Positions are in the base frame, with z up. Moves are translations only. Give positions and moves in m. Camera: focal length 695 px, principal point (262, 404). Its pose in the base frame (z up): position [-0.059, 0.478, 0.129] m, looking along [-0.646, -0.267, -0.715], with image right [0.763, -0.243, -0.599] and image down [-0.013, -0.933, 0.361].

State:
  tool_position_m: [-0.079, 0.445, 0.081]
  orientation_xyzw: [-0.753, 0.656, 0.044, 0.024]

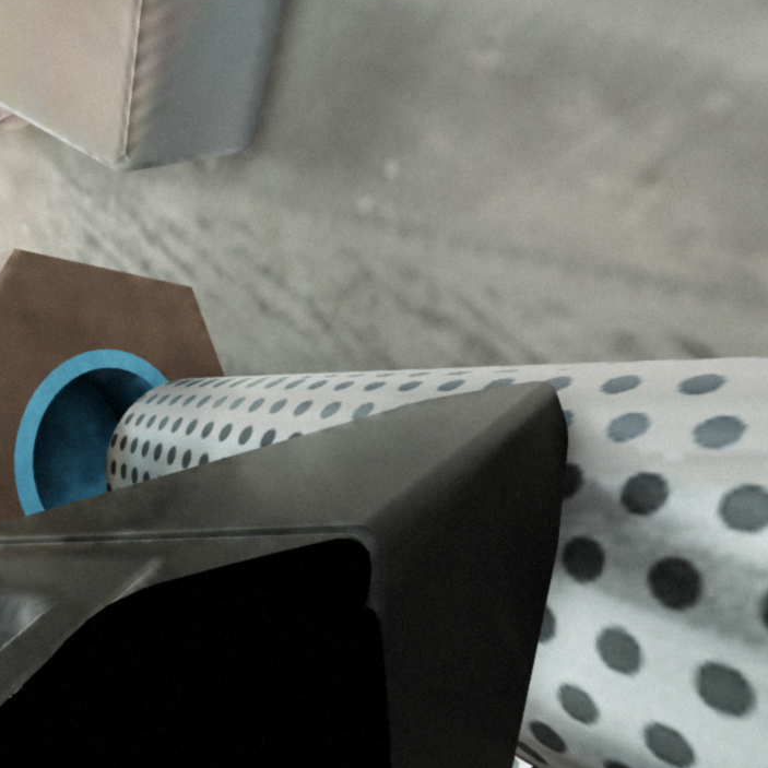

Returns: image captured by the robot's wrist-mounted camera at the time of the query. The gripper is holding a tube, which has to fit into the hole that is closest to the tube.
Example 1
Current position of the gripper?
[-0.079, 0.445, 0.081]
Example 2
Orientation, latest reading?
[-0.753, 0.656, 0.044, 0.024]
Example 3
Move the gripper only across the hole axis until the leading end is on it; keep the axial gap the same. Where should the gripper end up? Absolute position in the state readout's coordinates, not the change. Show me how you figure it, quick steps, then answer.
Now at [-0.079, 0.445, 0.081]
Move by [0.000, 0.004, 0.006]
x: -0.079 + 0.000 = -0.079
y: 0.445 + 0.004 = 0.449
z: 0.081 + 0.006 = 0.087
So: [-0.079, 0.449, 0.087]
